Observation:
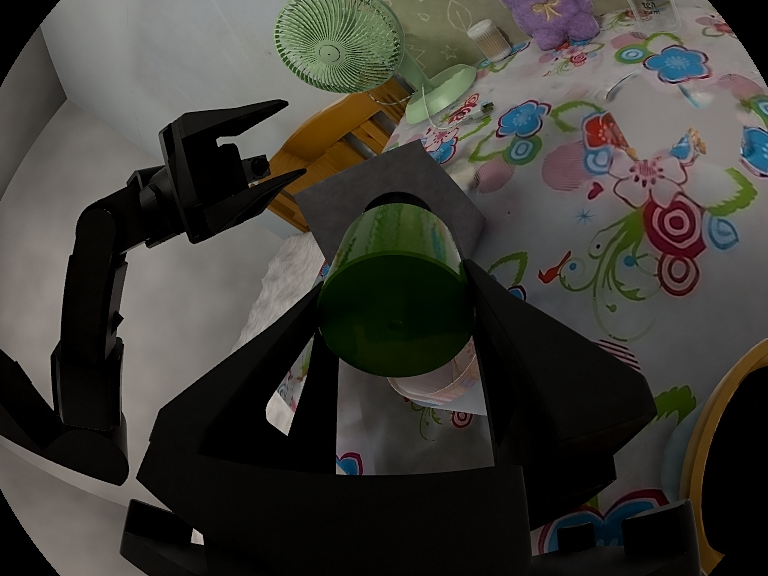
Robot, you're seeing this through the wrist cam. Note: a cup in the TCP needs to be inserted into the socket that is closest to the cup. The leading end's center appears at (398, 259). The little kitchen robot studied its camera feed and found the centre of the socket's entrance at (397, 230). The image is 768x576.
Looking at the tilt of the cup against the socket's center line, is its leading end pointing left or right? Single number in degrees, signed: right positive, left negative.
0.5

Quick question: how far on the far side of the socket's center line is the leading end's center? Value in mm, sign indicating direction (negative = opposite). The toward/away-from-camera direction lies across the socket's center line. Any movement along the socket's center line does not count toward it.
-6.7

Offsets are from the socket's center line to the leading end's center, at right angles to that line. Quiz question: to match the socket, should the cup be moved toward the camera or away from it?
Away from it

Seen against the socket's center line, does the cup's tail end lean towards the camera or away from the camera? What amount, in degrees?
5.4° away

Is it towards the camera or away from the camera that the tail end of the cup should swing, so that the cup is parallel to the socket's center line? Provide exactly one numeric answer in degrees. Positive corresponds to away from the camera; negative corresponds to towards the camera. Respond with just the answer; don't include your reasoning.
-5.4

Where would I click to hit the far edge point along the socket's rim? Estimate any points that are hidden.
(397, 266)

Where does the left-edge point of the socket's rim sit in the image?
(358, 229)

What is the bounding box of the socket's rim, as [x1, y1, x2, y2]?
[359, 191, 436, 265]

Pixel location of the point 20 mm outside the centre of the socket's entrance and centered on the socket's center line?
(397, 239)

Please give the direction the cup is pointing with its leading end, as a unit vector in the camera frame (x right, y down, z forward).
[0.06, -0.54, 0.84]

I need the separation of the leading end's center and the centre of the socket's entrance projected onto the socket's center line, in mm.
71.3

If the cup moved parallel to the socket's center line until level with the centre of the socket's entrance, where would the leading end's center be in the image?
(398, 220)

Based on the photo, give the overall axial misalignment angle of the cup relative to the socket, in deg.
5.4
